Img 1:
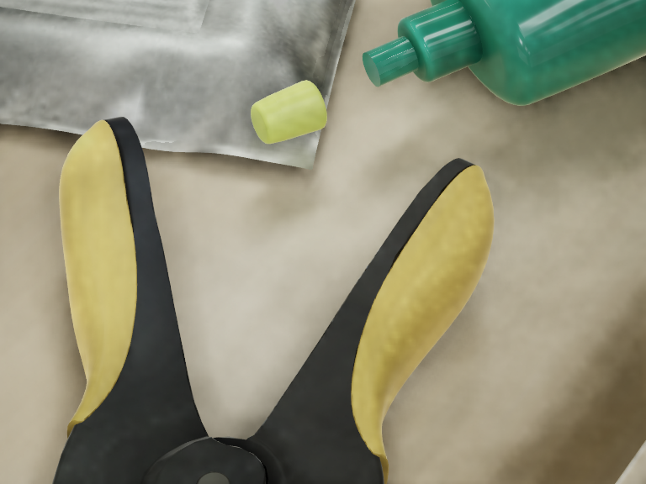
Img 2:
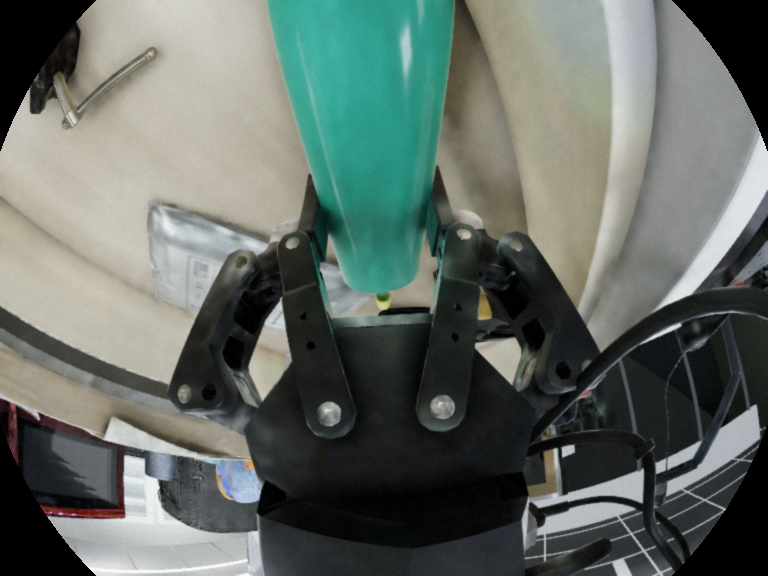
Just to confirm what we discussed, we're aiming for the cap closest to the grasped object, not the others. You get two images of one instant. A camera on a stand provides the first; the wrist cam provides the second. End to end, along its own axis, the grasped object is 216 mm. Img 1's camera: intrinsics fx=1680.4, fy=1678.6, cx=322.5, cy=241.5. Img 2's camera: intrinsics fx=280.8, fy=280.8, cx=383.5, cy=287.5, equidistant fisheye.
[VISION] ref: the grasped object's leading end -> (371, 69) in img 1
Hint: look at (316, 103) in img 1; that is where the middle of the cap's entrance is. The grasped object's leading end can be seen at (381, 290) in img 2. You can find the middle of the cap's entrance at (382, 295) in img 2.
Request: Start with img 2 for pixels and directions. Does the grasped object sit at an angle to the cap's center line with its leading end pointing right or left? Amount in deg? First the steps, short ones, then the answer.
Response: Leading end at (381, 290)
50 mm back along its center line: (378, 251)
If it were straight, that would be at (376, 244)
The difference has a component of 1.2 px right
At about 1.82 px/mm, that's 1.2 / 1.82 = 0.7 mm
Its tail end leans asin(0.7 / 50) = 1° that way, so its leading end points left
Final answer: 1 deg left
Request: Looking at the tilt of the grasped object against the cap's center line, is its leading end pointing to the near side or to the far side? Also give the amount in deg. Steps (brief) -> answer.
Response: If it were straight, the grasped object would be seen about 31° from end-on
It's seen about 25° from end-on
Its tail end leans 31 - 25 = 6° to the near side, so its leading end points to the far side
Final answer: 6 deg to the far side
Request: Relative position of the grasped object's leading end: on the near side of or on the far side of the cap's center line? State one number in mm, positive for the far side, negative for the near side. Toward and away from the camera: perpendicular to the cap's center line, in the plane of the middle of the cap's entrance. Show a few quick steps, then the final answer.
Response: Img 2: leading end at (381, 290), cap at (382, 295)
Img 1: leading end at (371, 69), cap at (316, 103)
Let g be the gap along the axis, d the offset away from img 2's camera, and s the offset to the right in img 2
s ≈ -0.5 mm
In img 2 it looks 3.8 mm out along the axis: 0.5 g + 0.87 d = 3.8
In img 1 it looks 14.7 mm out along the axis: 0.93 g - 0.28 d + 0.23 s = 14.7
Solving: g = 14.7 mm, d = -4.1 mm
Final answer: -4.1
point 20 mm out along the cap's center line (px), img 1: (390, 76)
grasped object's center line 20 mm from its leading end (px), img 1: (445, 37)
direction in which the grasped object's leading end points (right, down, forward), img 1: [-0.88, 0.40, -0.24]
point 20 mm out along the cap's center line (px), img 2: (381, 281)
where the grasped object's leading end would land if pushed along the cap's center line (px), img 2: (382, 300)
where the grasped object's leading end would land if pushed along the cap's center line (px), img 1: (315, 89)
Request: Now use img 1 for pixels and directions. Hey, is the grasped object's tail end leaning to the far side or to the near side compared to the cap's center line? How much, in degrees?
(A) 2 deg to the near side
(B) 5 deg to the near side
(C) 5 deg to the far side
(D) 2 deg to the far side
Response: B
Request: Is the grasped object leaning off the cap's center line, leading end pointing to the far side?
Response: yes
